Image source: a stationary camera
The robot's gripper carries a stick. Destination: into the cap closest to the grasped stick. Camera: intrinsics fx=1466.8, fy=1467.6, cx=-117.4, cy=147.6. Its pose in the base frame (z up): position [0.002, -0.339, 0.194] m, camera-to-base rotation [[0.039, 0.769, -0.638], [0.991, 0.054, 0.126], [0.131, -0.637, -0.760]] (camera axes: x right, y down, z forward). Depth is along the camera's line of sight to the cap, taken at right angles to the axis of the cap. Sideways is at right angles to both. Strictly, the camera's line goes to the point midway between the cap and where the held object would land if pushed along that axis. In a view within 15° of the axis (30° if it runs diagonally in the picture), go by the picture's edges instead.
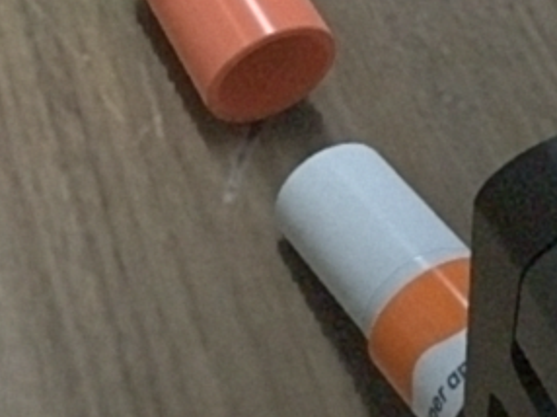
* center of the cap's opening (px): (272, 76)
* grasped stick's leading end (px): (328, 191)
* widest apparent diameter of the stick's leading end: 123 px
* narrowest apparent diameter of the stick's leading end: 76 px
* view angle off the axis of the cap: 58.6°
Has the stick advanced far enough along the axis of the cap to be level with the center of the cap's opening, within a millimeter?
no
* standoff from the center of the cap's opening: 23.5 mm
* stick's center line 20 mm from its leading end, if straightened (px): (386, 286)
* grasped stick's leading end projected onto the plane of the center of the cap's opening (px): (266, 90)
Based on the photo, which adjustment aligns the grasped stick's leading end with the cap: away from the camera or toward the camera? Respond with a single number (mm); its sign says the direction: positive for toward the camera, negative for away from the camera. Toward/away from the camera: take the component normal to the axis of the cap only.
+3.3
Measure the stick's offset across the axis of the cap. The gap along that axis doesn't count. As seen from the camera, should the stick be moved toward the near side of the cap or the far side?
near
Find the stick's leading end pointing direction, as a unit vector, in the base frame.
[-0.94, -0.24, -0.24]
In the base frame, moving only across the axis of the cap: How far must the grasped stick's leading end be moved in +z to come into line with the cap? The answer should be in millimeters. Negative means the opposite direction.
+3.9
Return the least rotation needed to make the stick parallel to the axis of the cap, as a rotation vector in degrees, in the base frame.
[-4, 14, 1]
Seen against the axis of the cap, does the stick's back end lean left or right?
right
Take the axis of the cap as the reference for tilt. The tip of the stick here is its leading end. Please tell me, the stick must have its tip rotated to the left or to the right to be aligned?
To the right.
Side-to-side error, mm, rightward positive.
-2.2 mm
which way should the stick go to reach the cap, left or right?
right
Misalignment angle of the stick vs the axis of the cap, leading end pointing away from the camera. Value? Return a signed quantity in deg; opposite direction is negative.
+12.0
